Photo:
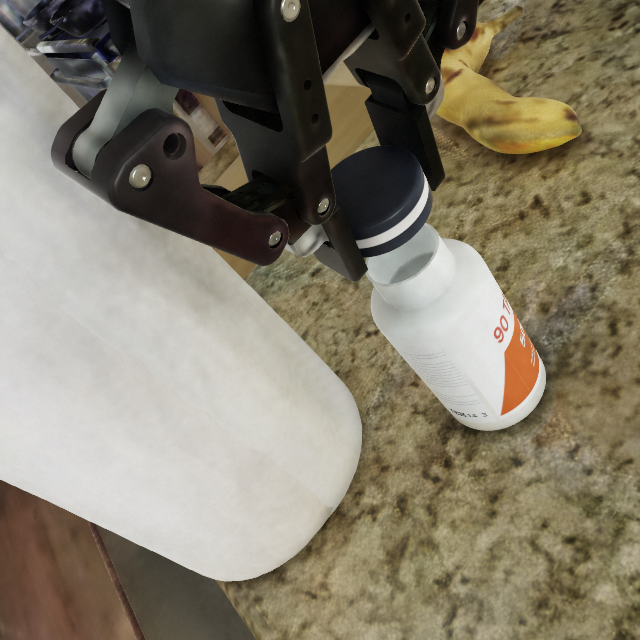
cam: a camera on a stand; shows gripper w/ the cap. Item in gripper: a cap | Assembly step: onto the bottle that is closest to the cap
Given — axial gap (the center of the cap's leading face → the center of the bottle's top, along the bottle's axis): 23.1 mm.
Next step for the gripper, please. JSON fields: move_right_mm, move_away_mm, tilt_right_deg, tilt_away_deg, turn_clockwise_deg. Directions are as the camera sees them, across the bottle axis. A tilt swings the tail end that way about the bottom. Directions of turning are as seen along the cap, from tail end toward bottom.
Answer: {"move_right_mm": -1.8, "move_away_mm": 2.7, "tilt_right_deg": -5, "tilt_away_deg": 7, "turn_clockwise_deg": 0}

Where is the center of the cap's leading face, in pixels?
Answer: (378, 213)

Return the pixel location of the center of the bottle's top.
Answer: (400, 253)

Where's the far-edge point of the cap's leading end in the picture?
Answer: (358, 184)

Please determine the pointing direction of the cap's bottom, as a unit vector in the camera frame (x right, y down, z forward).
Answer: [0.42, 0.53, 0.73]

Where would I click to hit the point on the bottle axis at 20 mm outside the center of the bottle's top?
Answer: (376, 219)

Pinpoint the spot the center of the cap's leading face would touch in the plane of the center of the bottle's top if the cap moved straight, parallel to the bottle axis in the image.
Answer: (407, 254)

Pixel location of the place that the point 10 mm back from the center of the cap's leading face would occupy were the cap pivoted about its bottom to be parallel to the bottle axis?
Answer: (365, 194)
